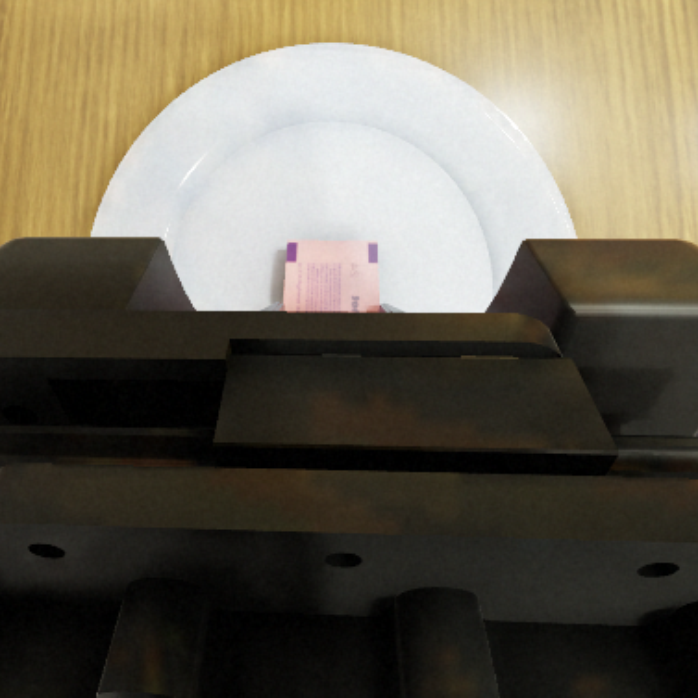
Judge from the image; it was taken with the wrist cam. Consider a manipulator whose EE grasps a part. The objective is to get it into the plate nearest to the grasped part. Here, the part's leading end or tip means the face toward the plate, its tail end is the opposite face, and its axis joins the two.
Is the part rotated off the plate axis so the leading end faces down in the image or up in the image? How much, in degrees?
Can't tell exactly from this view: somewhere between 2° down and 30° down. I'd look again from closer, or from another side.
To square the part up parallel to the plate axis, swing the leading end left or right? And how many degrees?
Unclear from this view: probably between 12° left and 16° right. I'd look again from closer, or from another side.
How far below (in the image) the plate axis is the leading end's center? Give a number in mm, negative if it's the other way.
15.4
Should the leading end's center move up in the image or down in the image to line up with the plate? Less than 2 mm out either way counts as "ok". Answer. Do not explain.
up
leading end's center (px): (331, 328)
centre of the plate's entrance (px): (329, 280)
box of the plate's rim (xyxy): [106, 64, 557, 530]
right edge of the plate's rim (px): (560, 281)
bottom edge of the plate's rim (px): (331, 530)
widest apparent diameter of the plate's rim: 467 px
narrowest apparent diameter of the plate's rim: 450 px
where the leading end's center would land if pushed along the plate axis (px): (331, 322)
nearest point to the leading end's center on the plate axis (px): (329, 283)
